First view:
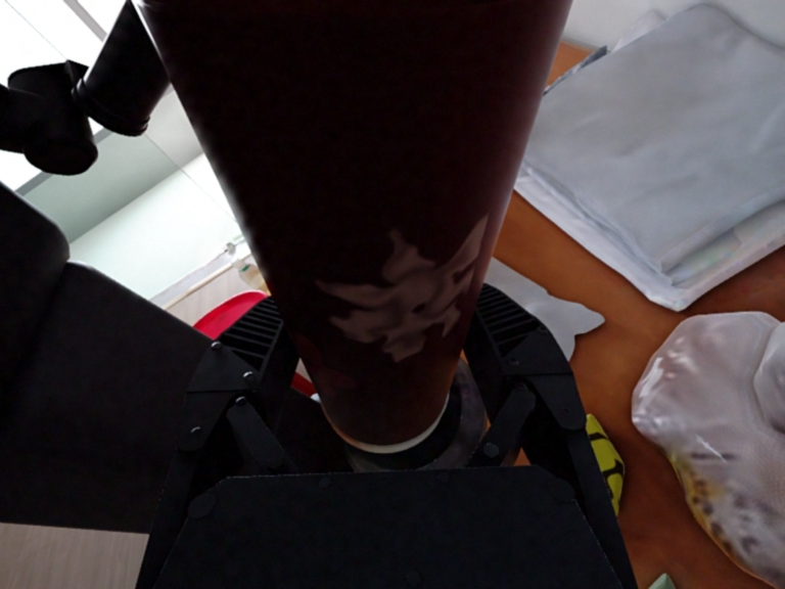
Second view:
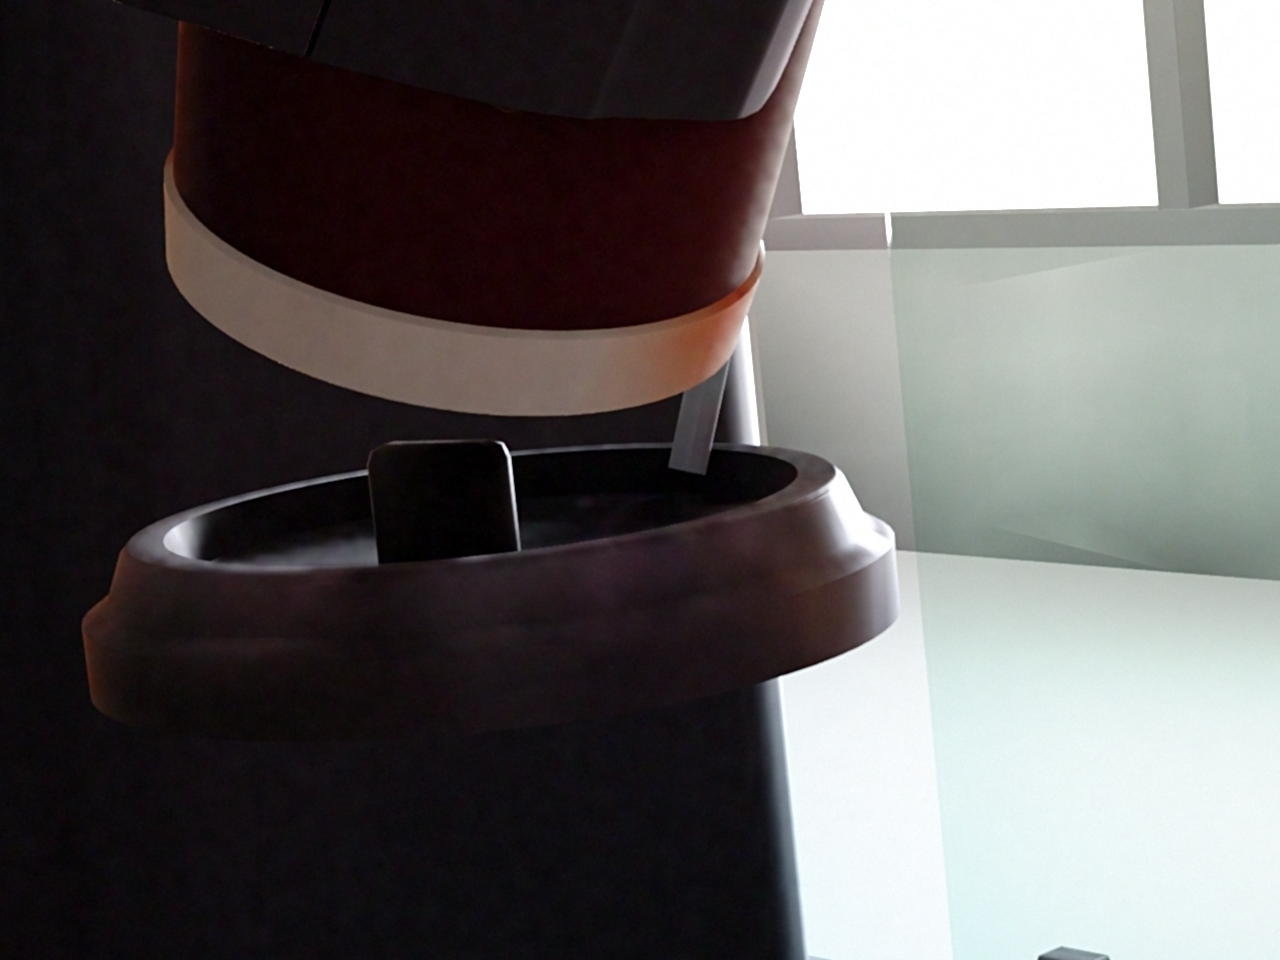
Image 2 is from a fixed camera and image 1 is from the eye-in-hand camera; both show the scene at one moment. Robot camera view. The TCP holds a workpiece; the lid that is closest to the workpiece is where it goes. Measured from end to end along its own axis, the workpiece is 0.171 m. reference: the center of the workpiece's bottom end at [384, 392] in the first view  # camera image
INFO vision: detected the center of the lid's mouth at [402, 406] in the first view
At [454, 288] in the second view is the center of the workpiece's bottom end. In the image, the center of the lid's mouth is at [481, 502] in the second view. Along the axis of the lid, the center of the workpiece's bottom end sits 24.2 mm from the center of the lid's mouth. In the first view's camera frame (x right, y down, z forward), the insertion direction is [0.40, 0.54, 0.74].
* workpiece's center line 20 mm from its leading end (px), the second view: [480, 121]

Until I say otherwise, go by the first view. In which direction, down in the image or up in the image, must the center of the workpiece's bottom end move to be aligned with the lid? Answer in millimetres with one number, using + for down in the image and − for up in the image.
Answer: -0.4
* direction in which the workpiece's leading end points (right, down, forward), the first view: [0.02, 0.69, 0.73]
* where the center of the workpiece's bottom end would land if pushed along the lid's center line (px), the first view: [402, 407]
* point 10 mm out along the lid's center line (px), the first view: [395, 400]
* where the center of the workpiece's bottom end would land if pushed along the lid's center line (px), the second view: [478, 502]
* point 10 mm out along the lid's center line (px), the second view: [472, 414]

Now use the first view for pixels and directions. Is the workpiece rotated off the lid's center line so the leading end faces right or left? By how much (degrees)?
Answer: left, 22.6°

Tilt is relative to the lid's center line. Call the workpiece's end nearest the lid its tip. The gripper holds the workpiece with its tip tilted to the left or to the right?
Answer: The tip is tilted to the left.

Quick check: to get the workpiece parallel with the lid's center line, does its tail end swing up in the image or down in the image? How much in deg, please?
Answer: down, 7.4°

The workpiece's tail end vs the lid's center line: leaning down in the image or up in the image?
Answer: up
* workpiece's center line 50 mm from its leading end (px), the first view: [381, 335]
